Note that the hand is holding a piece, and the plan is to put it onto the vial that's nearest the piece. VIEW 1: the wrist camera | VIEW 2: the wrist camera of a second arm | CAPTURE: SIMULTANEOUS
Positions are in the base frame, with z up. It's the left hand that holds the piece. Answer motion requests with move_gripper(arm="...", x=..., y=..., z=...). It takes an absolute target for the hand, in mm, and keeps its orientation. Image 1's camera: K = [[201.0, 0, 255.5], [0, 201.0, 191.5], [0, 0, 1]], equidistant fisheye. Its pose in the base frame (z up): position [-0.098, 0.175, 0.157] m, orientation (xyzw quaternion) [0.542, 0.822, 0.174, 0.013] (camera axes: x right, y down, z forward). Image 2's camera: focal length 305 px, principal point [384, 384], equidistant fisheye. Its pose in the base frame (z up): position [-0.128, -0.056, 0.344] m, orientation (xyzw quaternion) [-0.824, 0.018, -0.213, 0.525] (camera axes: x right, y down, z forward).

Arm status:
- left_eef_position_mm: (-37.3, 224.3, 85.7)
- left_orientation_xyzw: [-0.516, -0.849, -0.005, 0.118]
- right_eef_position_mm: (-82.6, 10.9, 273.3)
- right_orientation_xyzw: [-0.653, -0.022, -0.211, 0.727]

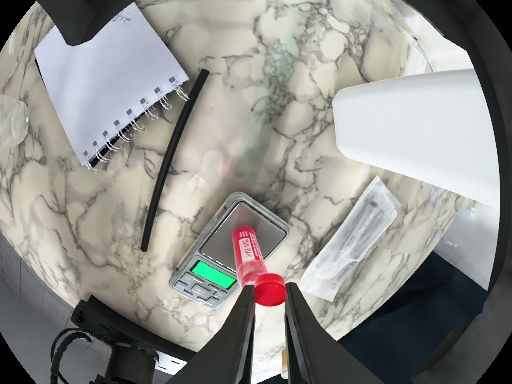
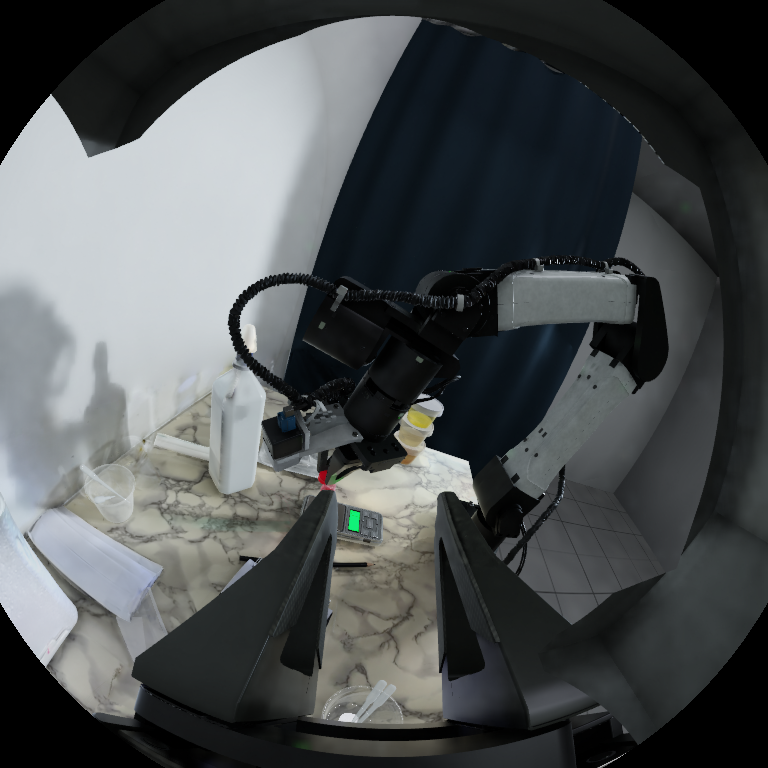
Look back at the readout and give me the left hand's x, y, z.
(-37.3, 224.3, 85.7)
